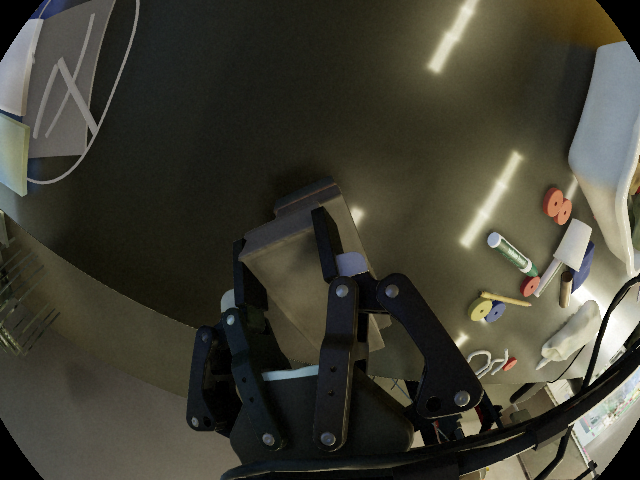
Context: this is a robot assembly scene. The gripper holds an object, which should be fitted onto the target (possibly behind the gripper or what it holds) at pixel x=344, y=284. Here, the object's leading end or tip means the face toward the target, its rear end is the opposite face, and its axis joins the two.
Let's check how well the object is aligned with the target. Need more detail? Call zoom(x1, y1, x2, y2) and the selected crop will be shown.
zoom(200, 130, 530, 460)
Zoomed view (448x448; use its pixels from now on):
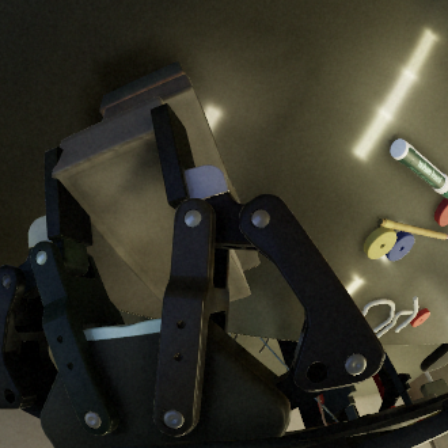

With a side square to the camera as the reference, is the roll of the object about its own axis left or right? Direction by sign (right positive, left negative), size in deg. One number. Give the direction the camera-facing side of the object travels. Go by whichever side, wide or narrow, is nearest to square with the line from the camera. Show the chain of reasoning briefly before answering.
Across its leading end, its midline runs from (126, 229) to (209, 197)
Square to the camera, that would run from (121, 221) to (212, 206)
So it's rolled about 17° left
=> -17

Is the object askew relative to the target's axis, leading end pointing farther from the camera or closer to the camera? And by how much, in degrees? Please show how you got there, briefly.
If it were straight, the object would be seen about 38° from end-on
It's seen about 45° from end-on
Its rear end leans 45 - 38 = 7° farther from the camera, so its leading end points closer to the camera
=> Closer, 7 degrees

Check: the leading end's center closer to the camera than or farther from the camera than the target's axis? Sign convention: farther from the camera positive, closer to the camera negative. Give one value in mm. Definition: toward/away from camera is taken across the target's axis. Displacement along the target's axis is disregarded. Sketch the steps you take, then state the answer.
Leading end at (167, 214), target at (196, 209)
Gap along the axis ≈ 7.5 mm
Pushed straight on, it lands at (165, 205)
Its miss has a component of 9.4 px closer to the camera
Scale that way ≈ 1.45 px/mm
Offset = 9.4 / 1.45 = 6.5 mm
=> -6.5
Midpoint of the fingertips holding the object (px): (113, 135)
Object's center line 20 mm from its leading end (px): (171, 243)
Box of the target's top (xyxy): [99, 85, 263, 289]
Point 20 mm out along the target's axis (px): (202, 233)
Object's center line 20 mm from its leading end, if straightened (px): (170, 240)
